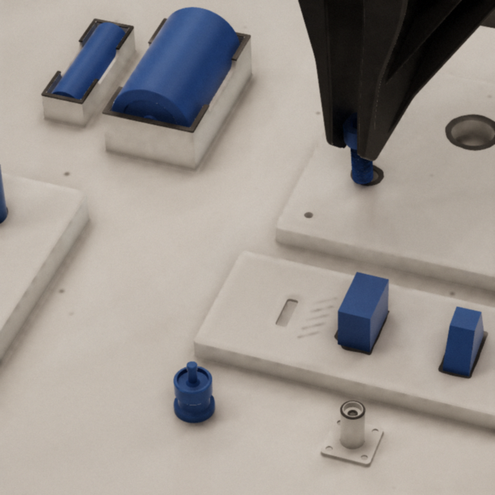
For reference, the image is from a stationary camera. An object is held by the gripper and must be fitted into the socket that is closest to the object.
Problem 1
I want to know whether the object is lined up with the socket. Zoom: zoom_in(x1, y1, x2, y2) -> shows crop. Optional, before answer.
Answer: zoom_in(320, 120, 420, 220)
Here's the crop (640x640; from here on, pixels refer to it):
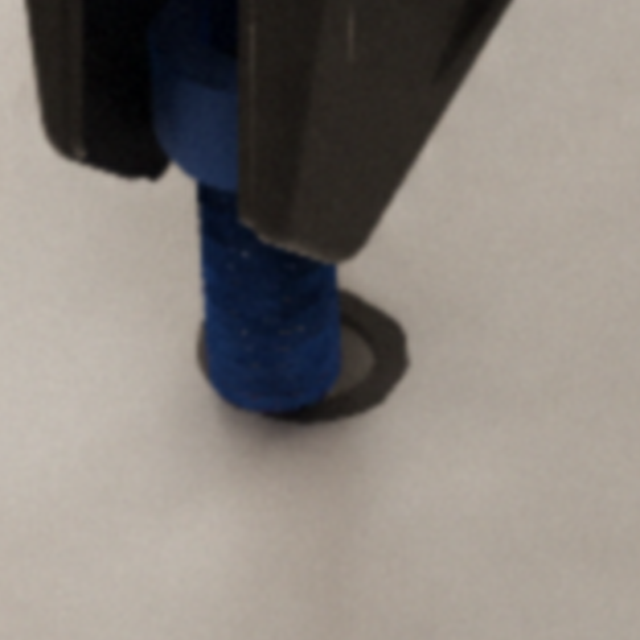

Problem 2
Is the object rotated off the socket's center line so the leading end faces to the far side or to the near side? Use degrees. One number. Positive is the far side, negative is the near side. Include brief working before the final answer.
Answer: If it were straight, the object would be seen about 49° from end-on
It's seen about 45° from end-on
Its rear end leans 49 - 45 = 4° to the near side, so its leading end points to the far side
Answer: 4

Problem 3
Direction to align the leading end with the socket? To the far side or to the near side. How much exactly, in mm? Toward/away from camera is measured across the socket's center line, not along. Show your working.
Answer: Leading end at (275, 373), socket at (302, 352)
Gap along the axis ≈ 1.1 mm
Pushed straight in, it lands at (275, 387)
Its miss has a component of 35.5 px to the near side
Scale that way ≈ 10.87 px/mm
Offset = 35.5 / 10.87 = 3.3 mm
Answer: 3.3 mm to the far side

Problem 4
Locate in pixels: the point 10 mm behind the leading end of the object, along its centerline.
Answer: (268, 253)

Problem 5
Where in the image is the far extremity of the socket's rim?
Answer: (303, 304)

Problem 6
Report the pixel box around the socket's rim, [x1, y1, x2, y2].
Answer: [229, 305, 375, 400]

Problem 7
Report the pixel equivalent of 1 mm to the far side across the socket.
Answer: 10.8

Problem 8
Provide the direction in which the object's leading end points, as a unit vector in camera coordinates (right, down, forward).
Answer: [0.09, 0.69, 0.72]

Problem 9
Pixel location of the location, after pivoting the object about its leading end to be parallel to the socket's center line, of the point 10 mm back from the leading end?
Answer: (277, 245)
